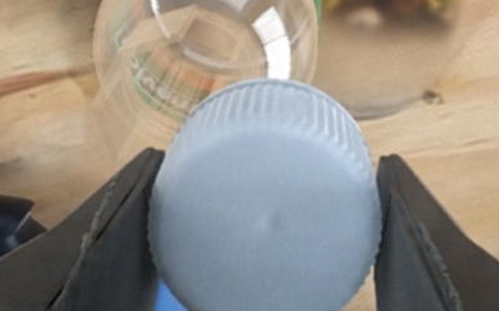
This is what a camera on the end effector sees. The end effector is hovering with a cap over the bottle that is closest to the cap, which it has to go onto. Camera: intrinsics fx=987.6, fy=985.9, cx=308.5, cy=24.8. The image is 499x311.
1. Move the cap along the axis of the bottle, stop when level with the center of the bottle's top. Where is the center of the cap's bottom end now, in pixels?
(271, 160)
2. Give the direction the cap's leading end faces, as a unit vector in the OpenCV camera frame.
[-0.01, -0.16, 0.99]
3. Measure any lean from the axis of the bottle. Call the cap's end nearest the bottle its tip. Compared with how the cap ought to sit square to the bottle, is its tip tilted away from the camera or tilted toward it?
Away from the camera
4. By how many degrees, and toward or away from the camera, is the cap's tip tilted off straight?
5 degrees, away from the camera.
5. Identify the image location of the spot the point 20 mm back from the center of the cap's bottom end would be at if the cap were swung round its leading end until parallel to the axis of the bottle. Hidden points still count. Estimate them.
(261, 236)
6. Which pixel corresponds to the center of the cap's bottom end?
(269, 177)
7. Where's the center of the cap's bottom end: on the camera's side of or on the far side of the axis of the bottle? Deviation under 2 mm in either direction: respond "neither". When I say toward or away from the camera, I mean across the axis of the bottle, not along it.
Far side
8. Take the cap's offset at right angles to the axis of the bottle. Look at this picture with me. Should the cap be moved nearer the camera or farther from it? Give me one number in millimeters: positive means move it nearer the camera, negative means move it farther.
+3.4 mm
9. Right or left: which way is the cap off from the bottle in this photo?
It's off to the right.
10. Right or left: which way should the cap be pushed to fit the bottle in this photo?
It should be pushed to the left.
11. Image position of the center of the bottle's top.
(173, 113)
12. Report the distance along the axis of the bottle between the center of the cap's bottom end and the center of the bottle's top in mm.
6.8 mm
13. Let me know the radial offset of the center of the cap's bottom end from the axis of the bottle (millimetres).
17.5 mm
